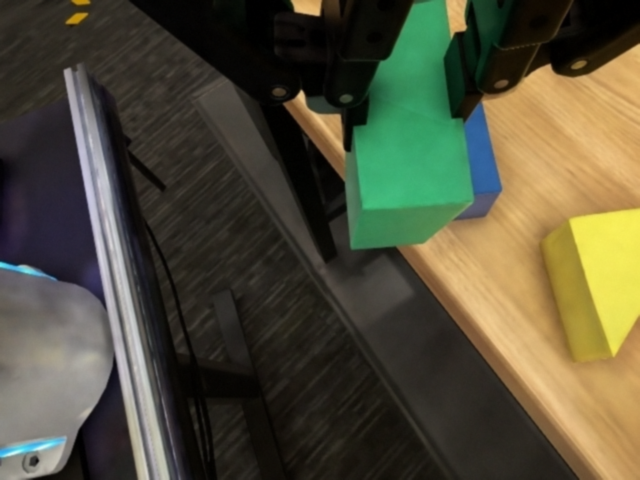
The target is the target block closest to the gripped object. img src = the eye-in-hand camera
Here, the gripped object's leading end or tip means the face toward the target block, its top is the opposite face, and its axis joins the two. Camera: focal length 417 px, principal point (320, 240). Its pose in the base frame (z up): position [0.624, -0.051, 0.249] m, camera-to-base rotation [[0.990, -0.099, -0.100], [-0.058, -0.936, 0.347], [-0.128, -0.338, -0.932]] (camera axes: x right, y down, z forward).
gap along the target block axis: 37 mm
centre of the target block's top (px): (426, 143)
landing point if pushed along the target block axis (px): (373, 145)
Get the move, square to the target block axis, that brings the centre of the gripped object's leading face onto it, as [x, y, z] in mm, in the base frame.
[31.4, -2.7, 0.0]
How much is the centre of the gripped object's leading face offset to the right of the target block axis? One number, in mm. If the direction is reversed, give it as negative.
-31
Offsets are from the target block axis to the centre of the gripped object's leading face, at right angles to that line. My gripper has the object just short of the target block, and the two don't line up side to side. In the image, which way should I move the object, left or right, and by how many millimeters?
Right, 31 mm
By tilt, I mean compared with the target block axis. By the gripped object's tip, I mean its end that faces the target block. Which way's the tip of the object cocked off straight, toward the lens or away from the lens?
Away
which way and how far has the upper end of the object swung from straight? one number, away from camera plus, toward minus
-8°
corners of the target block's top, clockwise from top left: (357, 100), (479, 84), (504, 192), (369, 206)
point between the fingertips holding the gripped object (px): (395, 125)
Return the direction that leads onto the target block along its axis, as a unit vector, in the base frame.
[0.00, 0.00, -1.00]
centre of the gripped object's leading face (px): (373, 108)
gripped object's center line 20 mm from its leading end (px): (376, 87)
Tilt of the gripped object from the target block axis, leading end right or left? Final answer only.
left
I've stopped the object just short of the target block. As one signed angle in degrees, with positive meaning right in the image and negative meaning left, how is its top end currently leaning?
7°
